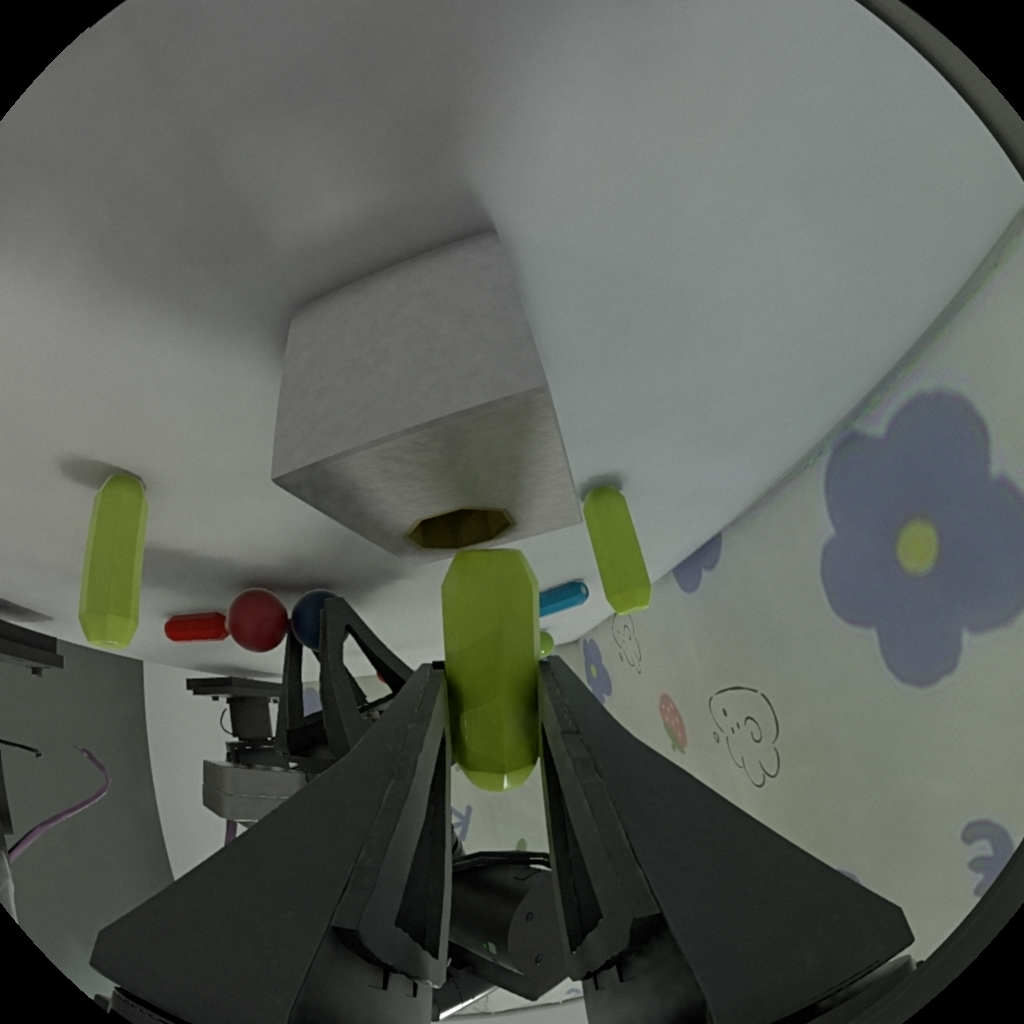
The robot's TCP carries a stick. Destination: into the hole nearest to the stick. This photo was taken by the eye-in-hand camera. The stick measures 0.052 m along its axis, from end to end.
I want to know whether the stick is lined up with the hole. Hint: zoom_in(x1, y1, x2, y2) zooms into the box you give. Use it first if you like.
zoom_in(250, 410, 710, 870)
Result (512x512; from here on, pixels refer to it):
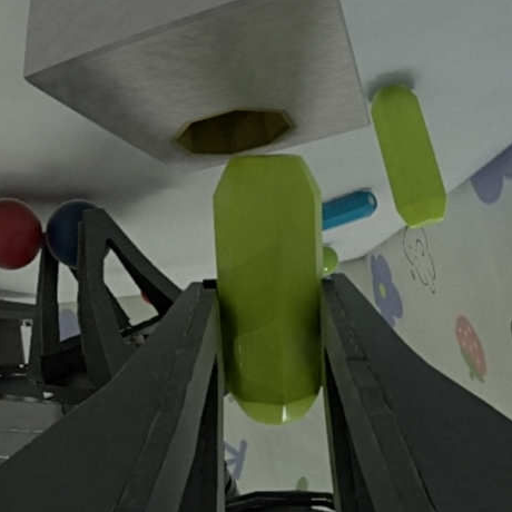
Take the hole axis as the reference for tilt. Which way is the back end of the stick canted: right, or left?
It's canted left.
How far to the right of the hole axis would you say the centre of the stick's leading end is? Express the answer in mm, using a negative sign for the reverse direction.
5.2
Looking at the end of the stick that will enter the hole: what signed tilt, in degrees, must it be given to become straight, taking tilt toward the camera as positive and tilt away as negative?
-22°
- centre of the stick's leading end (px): [266, 155]
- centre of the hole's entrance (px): [233, 134]
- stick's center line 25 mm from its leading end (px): [271, 288]
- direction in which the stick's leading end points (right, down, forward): [-0.03, -1.00, 0.03]
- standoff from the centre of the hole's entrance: 5.1 mm
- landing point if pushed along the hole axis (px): [261, 130]
